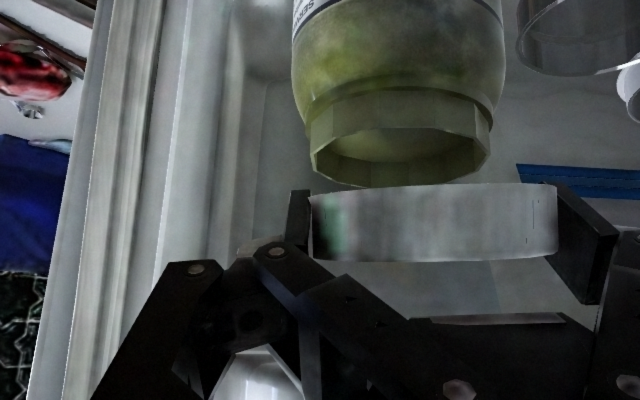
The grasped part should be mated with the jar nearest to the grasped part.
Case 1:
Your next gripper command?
Swing the grasped part's tail end 13° nearer to the camera, pivoting on its leading end. Shift the grasped part 9 mm to the left and 29 mm further from the camera. Then guide it straight on.
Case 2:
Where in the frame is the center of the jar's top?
(397, 163)
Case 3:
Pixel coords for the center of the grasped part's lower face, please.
(425, 194)
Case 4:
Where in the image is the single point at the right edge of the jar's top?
(488, 159)
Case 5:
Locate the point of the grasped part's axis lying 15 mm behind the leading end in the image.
(427, 241)
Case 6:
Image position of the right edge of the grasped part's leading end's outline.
(552, 188)
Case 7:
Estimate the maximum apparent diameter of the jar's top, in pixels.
178 px
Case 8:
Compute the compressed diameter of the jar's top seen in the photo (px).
61 px
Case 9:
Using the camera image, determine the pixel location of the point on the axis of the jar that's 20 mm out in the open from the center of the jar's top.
(398, 213)
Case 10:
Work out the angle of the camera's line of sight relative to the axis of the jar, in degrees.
70°
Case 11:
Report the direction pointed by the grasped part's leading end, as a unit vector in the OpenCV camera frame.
[-0.03, -1.00, 0.06]
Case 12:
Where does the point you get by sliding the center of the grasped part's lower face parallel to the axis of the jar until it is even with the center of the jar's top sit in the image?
(422, 132)
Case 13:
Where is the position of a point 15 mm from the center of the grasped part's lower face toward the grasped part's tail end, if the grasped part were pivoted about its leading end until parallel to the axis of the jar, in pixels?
(426, 240)
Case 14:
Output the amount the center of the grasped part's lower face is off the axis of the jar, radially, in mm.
30 mm
